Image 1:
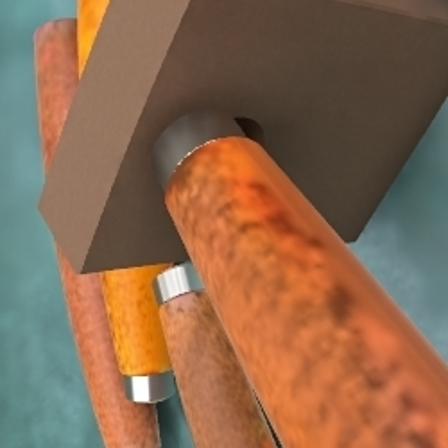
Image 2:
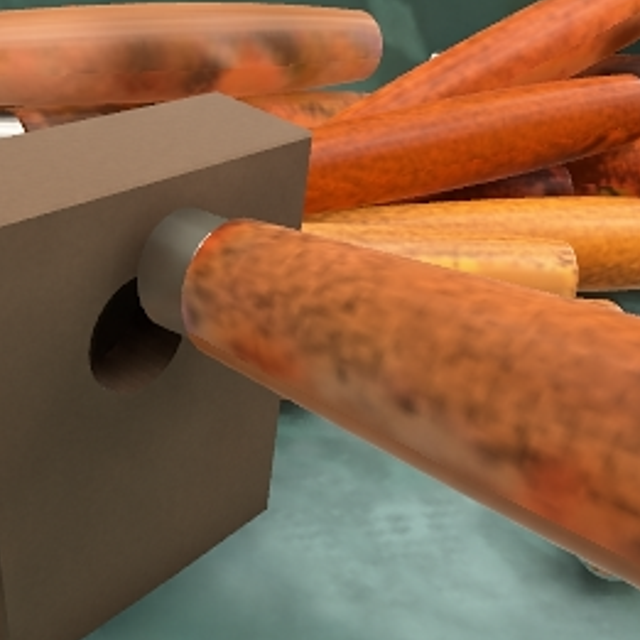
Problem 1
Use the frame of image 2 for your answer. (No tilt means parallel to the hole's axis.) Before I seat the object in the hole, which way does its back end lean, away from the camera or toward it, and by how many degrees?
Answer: Toward the camera, by 4 degrees.

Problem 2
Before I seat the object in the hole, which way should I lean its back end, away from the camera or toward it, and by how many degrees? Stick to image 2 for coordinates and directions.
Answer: Away from the camera, by 4 degrees.

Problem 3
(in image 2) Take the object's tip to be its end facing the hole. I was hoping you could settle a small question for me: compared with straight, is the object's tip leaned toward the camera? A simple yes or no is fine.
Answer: No

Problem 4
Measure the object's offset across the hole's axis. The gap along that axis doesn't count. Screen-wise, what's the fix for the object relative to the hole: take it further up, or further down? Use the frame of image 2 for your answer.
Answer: Take it further down on the screen.

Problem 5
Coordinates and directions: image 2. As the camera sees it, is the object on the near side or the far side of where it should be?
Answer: the near side

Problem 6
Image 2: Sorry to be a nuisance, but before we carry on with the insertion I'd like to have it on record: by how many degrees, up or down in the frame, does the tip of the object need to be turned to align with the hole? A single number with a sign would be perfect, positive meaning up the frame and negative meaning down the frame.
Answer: +5°

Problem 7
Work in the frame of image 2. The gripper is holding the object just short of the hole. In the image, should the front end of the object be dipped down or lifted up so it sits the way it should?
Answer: up

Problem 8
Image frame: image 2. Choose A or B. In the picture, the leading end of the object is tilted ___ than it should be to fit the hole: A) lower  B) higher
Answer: A
